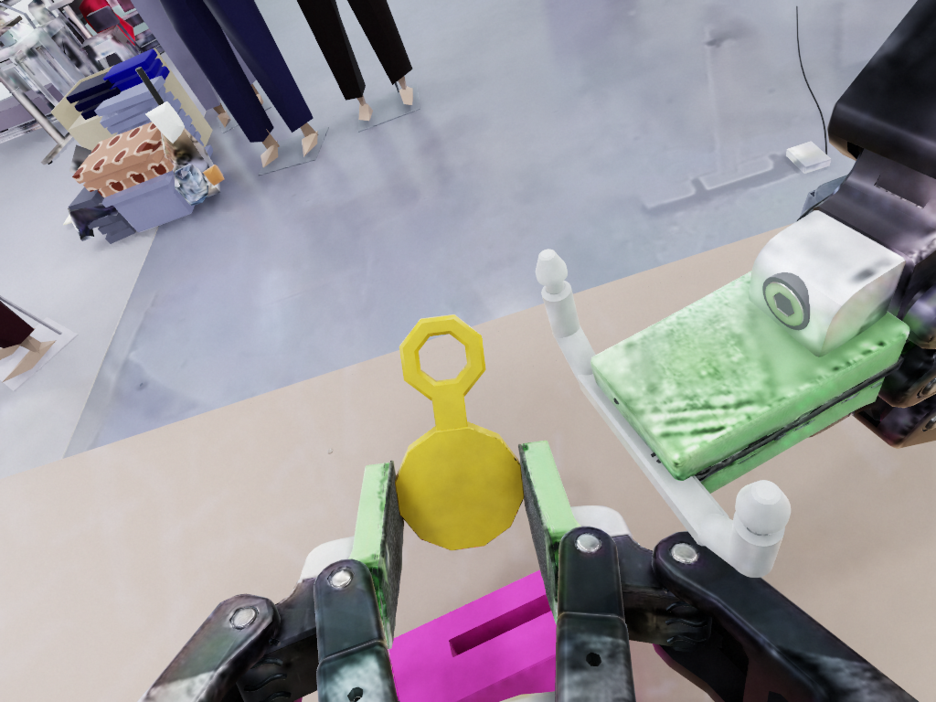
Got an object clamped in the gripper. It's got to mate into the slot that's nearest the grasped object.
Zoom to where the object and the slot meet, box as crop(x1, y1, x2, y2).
crop(240, 200, 730, 690)
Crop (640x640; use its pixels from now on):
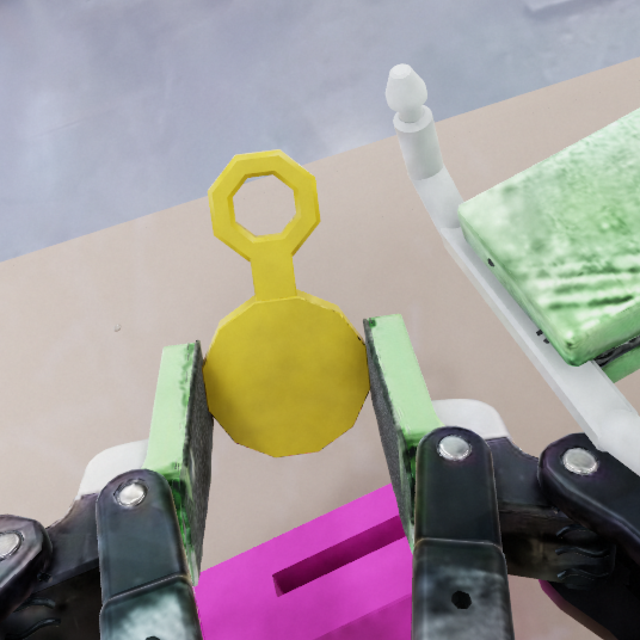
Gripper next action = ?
Tilt the object's tail end 17° to the left and 11° toward the viewer, pivoting on its leading end. Turn it 7° anticlockwise, as seen from its tail end. Shift the object 1 mm to the left. Then push it straight in.
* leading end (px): (296, 448)
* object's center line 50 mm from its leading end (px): (268, 233)
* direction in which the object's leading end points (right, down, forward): [0.12, 0.98, 0.15]
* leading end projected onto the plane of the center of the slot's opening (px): (345, 550)
